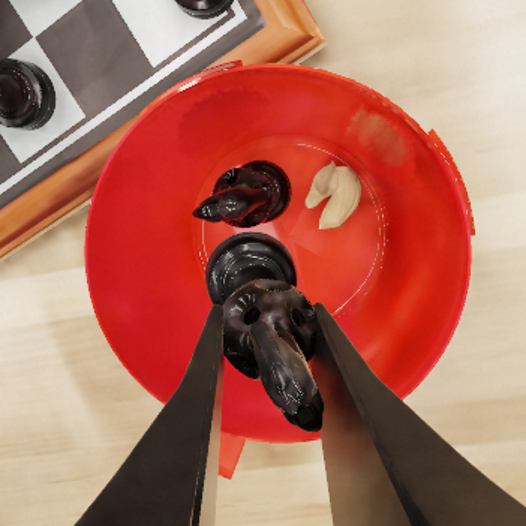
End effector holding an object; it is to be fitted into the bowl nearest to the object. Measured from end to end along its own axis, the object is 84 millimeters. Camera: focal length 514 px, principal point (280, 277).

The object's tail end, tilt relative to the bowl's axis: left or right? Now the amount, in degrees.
right, 14°
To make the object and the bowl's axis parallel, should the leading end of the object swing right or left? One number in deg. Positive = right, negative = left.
14
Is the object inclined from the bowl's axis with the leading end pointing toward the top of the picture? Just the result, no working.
yes
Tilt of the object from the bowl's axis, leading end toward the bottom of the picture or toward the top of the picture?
up
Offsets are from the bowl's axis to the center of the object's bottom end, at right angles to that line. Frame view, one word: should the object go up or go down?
up
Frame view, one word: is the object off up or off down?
down
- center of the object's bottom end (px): (250, 275)
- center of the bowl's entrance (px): (271, 269)
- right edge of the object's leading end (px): (295, 273)
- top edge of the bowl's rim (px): (270, 65)
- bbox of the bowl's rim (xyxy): [87, 68, 467, 439]
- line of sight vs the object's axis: 18°
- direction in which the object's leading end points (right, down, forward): [-0.15, -0.30, 0.94]
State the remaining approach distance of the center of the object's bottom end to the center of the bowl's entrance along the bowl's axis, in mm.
Unclear from nearly end-on: roughly 1 to 20 mm. A look from the side would help.
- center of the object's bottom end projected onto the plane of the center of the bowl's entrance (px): (253, 271)
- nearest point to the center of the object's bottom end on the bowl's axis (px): (269, 273)
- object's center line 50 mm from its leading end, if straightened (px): (221, 322)
